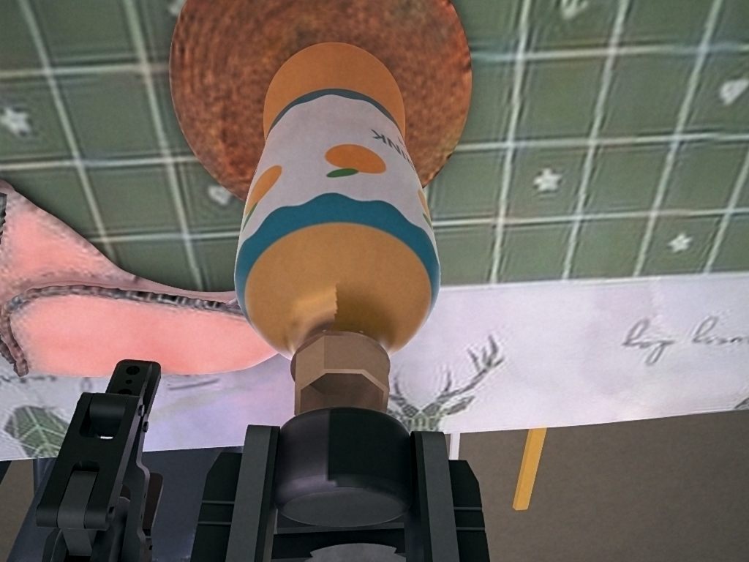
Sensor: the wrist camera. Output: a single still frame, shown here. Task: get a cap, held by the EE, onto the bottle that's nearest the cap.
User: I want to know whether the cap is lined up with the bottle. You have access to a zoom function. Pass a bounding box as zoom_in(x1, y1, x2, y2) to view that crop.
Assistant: zoom_in(200, 300, 440, 540)
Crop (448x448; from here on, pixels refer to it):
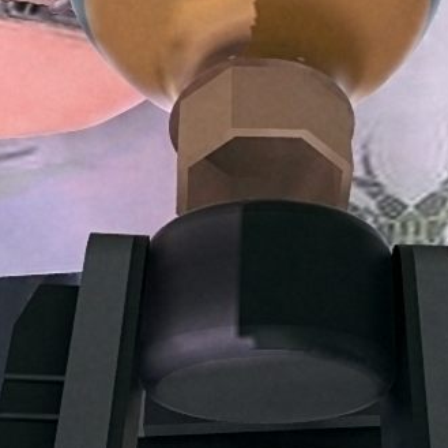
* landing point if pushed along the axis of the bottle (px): [267, 177]
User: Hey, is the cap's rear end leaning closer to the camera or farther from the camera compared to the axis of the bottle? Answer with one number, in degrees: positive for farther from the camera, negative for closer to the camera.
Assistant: +15
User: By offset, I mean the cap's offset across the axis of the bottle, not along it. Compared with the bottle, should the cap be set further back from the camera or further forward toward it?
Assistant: Further back
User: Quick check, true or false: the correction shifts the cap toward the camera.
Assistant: False
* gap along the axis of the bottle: 11 mm
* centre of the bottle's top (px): [263, 191]
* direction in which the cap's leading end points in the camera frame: [-0.01, -0.80, 0.61]
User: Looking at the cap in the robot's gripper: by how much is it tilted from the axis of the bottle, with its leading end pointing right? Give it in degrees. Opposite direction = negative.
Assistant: +2
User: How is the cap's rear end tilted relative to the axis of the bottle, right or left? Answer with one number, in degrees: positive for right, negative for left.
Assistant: -2
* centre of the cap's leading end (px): [269, 245]
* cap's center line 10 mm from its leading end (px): [267, 325]
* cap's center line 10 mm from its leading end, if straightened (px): [270, 314]
